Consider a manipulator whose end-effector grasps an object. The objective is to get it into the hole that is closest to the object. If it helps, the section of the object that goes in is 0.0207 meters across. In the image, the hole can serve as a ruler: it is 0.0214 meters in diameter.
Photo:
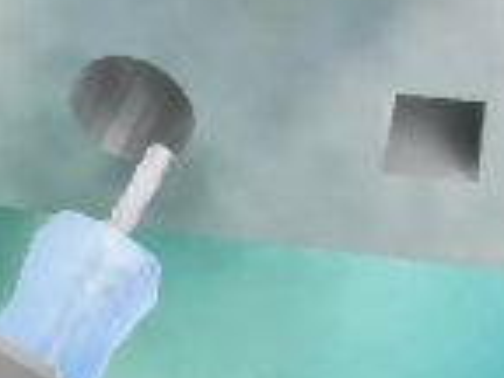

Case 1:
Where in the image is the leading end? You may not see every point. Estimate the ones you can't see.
[162, 150]
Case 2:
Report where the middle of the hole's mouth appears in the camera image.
[131, 111]
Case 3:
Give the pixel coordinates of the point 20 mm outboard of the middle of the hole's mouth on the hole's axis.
[85, 192]
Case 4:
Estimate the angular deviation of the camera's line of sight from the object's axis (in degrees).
74
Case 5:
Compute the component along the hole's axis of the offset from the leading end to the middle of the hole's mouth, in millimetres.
6
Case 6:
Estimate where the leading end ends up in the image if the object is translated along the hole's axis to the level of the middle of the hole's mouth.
[174, 125]
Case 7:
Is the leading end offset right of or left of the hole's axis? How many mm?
7 mm right
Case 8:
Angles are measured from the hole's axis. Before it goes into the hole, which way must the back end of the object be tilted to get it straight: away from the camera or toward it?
The back end must be tilted 30° toward the camera.
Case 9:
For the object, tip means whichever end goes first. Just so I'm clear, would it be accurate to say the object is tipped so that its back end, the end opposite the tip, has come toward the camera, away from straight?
No
